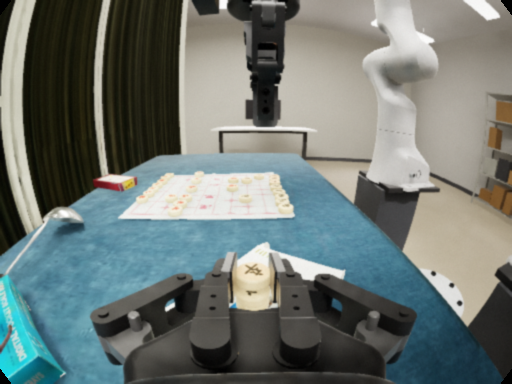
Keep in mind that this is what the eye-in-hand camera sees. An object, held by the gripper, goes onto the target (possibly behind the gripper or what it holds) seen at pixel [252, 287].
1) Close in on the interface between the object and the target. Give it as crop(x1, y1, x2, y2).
crop(220, 220, 320, 320)
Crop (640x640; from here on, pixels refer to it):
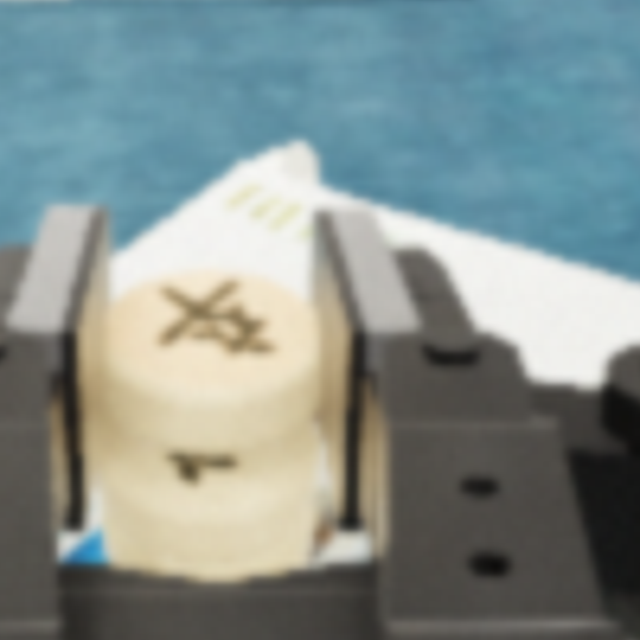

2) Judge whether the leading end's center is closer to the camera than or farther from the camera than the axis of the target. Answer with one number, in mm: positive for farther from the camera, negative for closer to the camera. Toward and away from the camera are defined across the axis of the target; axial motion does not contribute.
3.8

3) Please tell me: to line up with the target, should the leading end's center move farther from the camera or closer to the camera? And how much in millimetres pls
Closer, 3.8 mm

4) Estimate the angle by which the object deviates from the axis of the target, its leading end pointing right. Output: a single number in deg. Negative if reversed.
-0.5
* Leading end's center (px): x=211, y=392
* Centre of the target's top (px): x=207, y=432
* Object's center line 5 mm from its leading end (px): x=211, y=358
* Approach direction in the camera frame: [0.00, 0.94, 0.34]
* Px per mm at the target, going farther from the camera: 6.1
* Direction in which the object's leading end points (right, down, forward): [-0.01, 0.97, 0.25]
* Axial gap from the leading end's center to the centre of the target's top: 2.7 mm
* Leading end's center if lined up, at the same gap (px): x=207, y=415
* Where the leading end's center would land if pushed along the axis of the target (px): x=211, y=409
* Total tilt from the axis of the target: 5.6°
